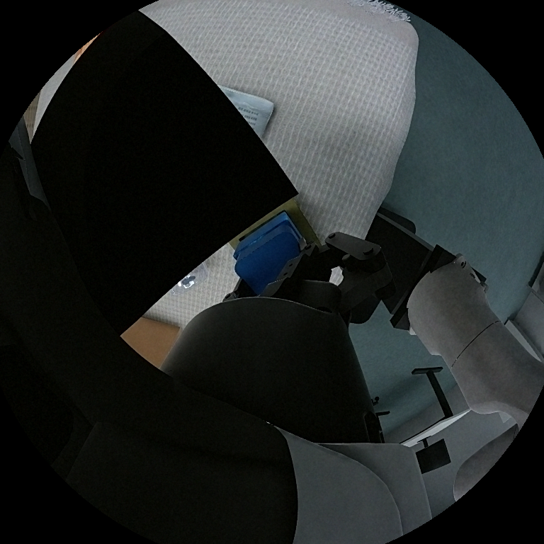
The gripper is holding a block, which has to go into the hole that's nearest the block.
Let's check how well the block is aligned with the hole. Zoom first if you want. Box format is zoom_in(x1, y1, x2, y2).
zoom_in(200, 170, 320, 290)
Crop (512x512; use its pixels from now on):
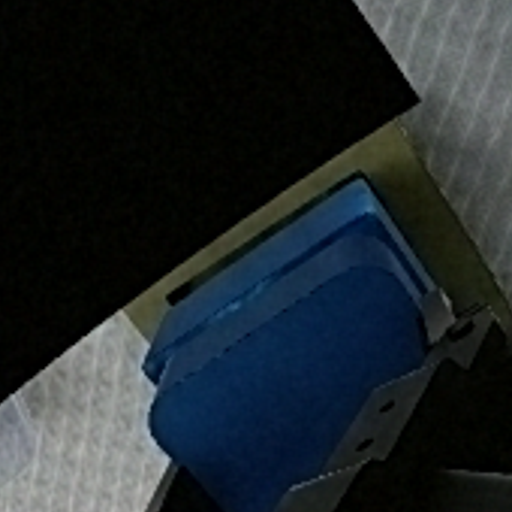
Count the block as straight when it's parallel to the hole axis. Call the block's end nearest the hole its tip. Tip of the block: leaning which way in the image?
Left
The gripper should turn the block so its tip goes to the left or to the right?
So the tip goes to the right.
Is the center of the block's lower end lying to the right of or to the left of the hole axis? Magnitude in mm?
Right, 0.9 mm
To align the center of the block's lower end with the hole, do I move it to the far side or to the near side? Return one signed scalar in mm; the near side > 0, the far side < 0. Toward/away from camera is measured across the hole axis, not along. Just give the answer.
-0.4
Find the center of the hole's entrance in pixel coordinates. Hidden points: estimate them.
(325, 327)
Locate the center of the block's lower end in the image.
(328, 341)
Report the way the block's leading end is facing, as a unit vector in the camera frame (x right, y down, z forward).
[0.00, -0.47, 0.88]
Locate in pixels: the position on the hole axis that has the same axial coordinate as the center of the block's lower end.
(325, 342)
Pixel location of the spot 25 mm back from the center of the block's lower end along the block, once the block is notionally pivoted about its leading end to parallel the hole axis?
(327, 382)
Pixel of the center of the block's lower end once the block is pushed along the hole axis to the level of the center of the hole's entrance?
(328, 325)
